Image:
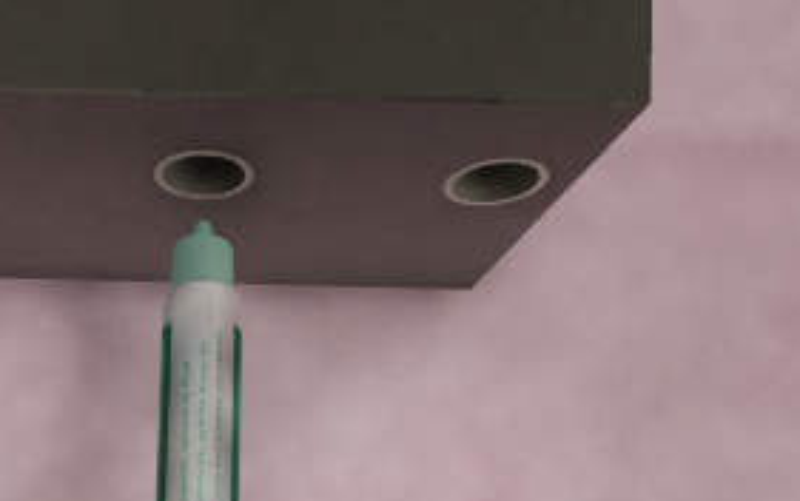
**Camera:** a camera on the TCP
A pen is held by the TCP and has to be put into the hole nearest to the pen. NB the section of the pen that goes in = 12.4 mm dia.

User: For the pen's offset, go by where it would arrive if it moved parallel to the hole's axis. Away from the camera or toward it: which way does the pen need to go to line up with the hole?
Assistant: toward

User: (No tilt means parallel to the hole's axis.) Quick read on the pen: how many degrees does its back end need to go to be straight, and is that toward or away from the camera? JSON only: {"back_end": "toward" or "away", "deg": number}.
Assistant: {"back_end": "away", "deg": 13}
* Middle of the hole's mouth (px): [203, 176]
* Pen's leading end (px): [203, 221]
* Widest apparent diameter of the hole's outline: 83 px
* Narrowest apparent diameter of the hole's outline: 40 px
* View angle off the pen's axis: 54°

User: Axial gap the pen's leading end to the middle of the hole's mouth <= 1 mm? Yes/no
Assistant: No
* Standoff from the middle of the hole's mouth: 7 mm
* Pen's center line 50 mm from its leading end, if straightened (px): [197, 458]
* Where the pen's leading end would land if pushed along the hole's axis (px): [204, 189]
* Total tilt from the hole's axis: 13°
